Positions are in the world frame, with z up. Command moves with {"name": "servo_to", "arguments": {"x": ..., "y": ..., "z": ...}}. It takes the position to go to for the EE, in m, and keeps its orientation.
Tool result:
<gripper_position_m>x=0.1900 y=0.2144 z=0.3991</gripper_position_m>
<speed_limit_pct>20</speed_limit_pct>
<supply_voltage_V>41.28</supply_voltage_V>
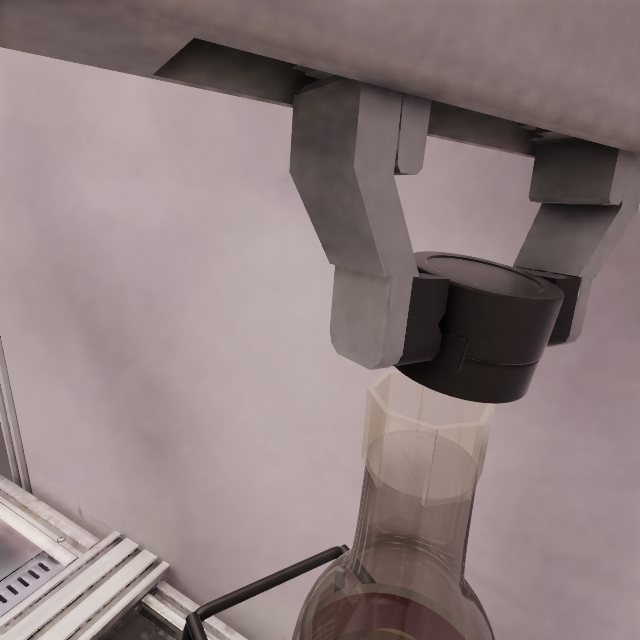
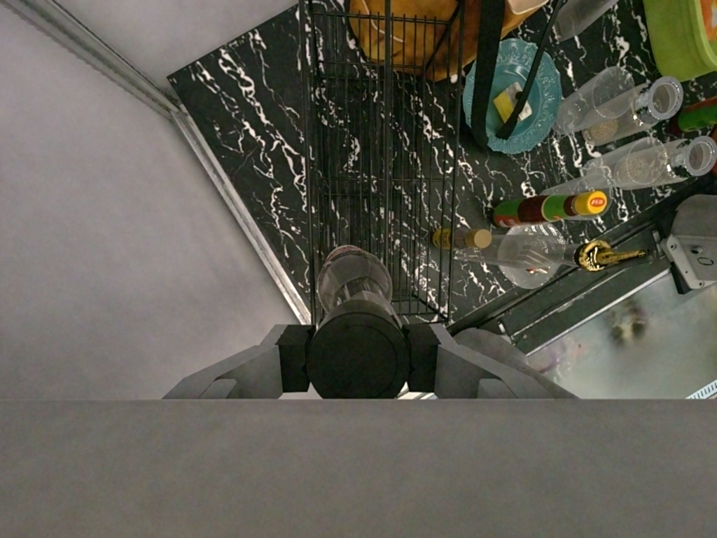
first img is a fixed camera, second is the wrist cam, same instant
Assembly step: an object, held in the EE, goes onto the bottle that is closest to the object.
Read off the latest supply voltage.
41.28 V
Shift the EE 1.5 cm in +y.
{"name": "servo_to", "arguments": {"x": 0.1900, "y": 0.2294, "z": 0.3991}}
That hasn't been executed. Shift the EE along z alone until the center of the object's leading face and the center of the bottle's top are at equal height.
{"name": "servo_to", "arguments": {"x": 0.1900, "y": 0.2144, "z": 0.3929}}
